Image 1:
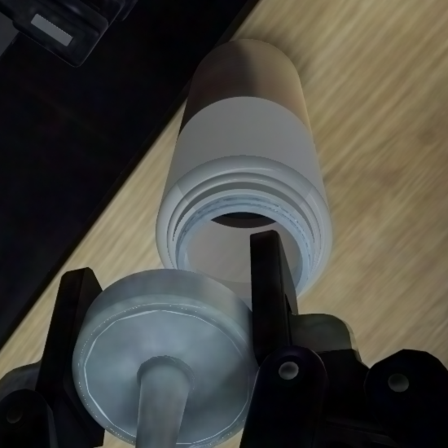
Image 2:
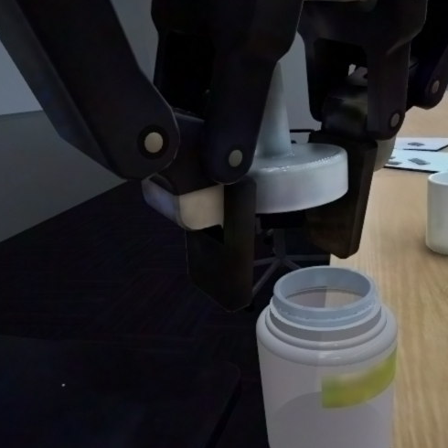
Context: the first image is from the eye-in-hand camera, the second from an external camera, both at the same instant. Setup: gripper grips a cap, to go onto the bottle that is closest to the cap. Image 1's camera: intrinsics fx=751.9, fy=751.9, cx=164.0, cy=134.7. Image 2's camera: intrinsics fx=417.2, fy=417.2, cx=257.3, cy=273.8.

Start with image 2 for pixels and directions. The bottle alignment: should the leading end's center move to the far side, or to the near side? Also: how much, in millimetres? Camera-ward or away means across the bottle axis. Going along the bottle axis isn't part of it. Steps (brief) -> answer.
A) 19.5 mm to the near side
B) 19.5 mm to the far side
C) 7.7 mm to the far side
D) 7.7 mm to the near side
Image 2: leading end at (277, 192), bottle at (323, 285)
Image 1: leading end at (171, 347), bottle at (242, 264)
Let g be the gap along the axis, d the offset away from image 2's camera, and s the offset to the right in image 2
s ≈ -12.9 mm
In image 2 it looks 27.0 mm out along the axis: 0.89 g + 0.45 d + 0.02 s = 27.0
In image 1 it looks 18.2 mm out along the axis: 0.51 g - 0.76 d + 0.41 s = 18.2
Solving: g = 34.5 mm, d = -7.7 mm
=> C

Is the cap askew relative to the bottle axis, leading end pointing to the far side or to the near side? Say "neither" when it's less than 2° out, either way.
neither

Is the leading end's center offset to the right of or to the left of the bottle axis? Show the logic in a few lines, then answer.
Leading end at (277, 192), bottle at (323, 285)
Gap along the axis ≈ 34.4 mm
Pushed straight on, it lands at (285, 298)
Its miss has a component of 39.3 px left
Scale that way ≈ 3.06 px/mm
Offset = 39.3 / 3.06 = 12.8 mm
=> left
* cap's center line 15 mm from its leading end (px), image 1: (163, 394)
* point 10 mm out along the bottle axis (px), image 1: (242, 286)
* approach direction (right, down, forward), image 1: [0.11, -0.36, 0.93]
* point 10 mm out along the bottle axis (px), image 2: (323, 257)
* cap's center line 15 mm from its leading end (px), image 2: (273, 138)
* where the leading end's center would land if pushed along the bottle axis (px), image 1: (184, 265)
